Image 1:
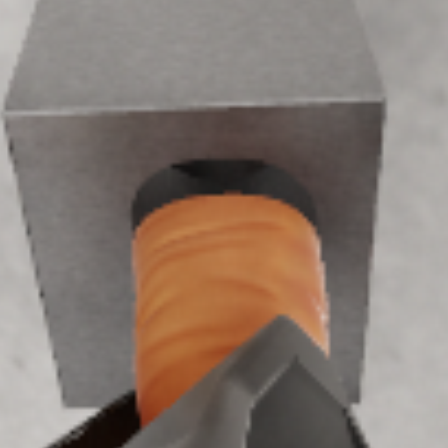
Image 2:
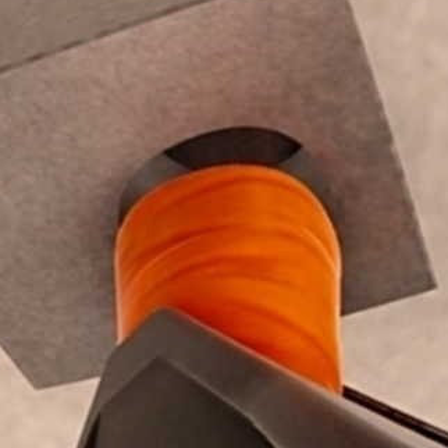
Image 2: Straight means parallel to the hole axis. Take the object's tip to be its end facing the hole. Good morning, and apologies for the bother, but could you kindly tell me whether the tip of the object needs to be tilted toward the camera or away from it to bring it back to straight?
Away
